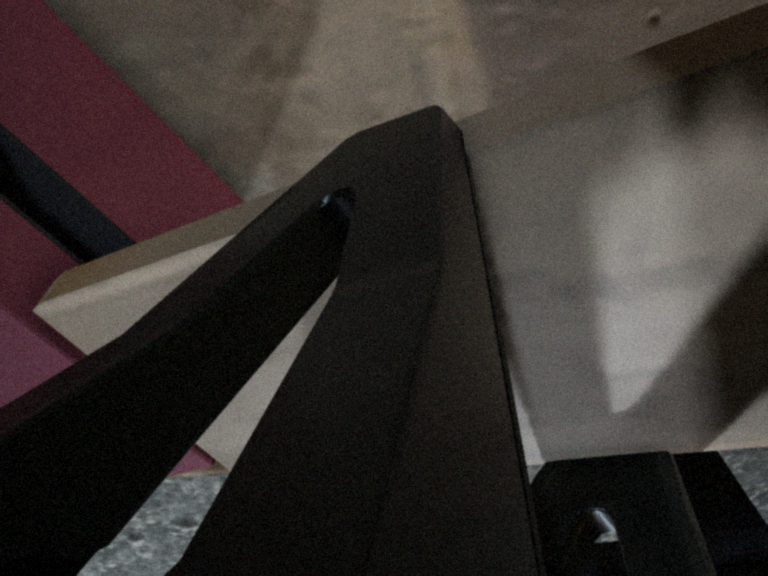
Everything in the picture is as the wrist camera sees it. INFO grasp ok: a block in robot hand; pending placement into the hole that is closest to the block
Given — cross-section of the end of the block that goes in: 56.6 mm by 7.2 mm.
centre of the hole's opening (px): (104, 249)
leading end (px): (158, 391)
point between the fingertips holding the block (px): (530, 303)
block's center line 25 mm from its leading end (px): (255, 372)
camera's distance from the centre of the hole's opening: 16.2 cm
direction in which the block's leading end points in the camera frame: [-0.80, 0.20, 0.56]
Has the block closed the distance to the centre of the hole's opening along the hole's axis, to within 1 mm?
no
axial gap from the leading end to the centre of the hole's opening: 7.2 mm
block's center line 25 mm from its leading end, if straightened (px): (249, 360)
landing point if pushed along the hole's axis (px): (135, 399)
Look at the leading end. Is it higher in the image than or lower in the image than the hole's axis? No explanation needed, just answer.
lower
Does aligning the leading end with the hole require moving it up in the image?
yes
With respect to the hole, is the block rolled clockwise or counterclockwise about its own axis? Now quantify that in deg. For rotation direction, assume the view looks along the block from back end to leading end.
0°
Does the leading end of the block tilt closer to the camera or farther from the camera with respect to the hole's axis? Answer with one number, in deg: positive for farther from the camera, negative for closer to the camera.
0
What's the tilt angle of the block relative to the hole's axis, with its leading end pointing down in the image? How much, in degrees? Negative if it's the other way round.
-5
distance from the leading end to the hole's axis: 29.9 mm
